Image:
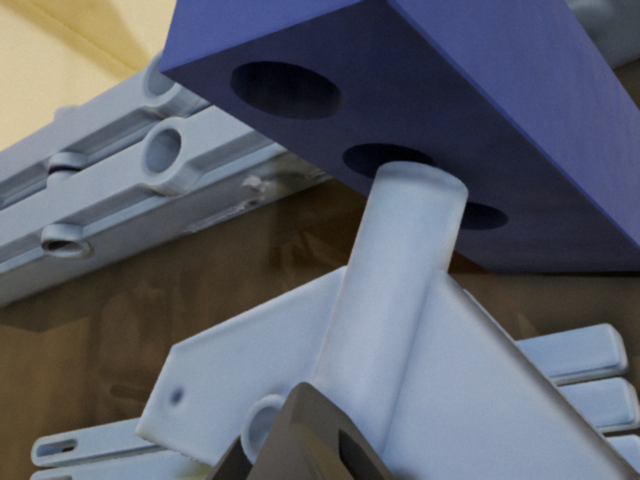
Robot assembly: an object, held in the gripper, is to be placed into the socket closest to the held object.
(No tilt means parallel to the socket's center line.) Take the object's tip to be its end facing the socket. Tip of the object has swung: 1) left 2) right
2

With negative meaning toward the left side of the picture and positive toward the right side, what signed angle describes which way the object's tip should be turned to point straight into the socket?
-7°

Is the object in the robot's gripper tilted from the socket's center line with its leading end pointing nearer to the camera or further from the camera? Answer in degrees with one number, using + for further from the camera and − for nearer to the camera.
0
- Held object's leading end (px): [422, 181]
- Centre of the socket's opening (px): [390, 164]
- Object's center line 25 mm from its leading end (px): [395, 276]
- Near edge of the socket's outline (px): [392, 144]
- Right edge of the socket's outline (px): [439, 171]
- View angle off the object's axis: 68°
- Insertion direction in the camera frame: [0.17, -0.95, 0.26]
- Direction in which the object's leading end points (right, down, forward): [0.30, -0.92, 0.25]
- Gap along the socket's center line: 3 mm
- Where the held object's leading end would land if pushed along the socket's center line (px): [424, 169]
